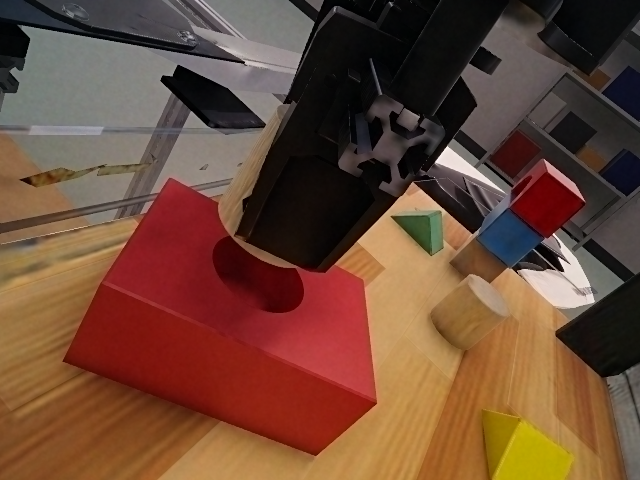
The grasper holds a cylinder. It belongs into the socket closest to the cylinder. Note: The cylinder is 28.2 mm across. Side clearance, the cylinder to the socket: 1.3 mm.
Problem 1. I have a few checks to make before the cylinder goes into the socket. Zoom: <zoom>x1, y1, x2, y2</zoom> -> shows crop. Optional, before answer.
<zoom>110, 60, 410, 360</zoom>
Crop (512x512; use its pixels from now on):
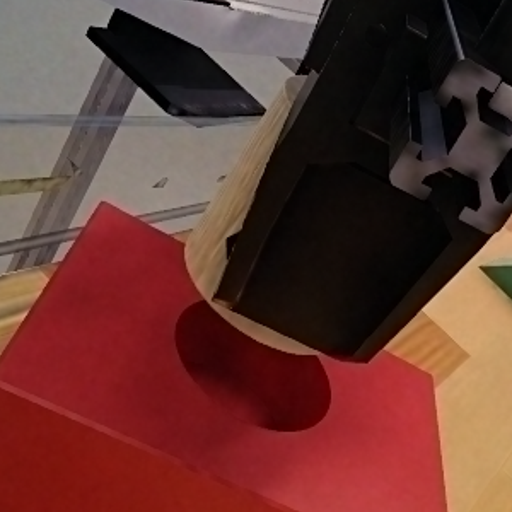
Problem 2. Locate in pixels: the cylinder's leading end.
(266, 288)
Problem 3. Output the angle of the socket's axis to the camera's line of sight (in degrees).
54 degrees
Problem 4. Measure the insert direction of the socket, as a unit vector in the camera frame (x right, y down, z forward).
[-0.54, 0.69, 0.47]
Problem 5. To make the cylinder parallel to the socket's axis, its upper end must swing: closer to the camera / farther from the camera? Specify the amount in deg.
closer, 1 degree
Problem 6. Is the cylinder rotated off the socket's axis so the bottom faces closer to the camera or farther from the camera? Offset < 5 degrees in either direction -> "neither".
neither
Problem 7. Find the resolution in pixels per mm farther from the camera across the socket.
3.4
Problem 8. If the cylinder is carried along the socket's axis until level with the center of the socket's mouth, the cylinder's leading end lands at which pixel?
(213, 365)
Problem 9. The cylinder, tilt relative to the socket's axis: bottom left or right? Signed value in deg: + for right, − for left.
-1
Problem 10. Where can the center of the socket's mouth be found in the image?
(256, 361)
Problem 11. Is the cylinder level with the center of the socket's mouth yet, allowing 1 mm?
no
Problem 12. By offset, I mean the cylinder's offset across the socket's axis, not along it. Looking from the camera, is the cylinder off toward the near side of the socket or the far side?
Near side
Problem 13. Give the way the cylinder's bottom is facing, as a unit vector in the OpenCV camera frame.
[-0.55, 0.69, 0.46]
